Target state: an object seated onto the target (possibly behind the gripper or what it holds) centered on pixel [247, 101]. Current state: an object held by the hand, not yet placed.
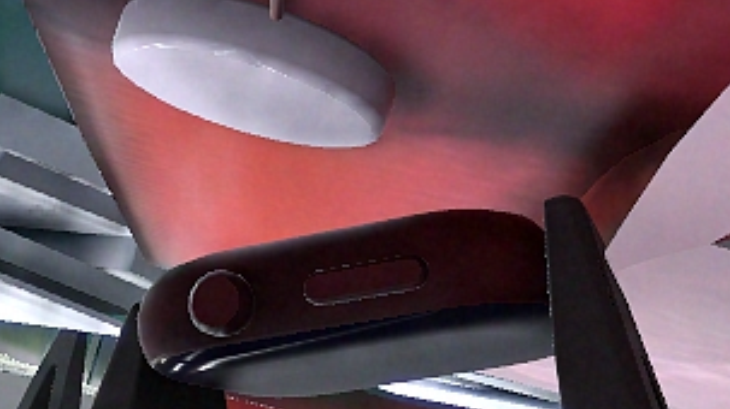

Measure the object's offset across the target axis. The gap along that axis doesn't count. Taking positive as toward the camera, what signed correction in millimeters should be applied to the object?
+3 mm
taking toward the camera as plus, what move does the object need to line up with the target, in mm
+3 mm
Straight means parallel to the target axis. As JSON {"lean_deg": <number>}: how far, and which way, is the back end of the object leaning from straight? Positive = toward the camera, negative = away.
{"lean_deg": 5}
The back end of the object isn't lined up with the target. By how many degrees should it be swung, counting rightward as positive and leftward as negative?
-21°
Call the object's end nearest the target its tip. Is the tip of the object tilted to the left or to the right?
The tip is tilted to the left.
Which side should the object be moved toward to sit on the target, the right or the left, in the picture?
left
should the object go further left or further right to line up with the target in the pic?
further left
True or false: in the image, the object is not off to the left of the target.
True
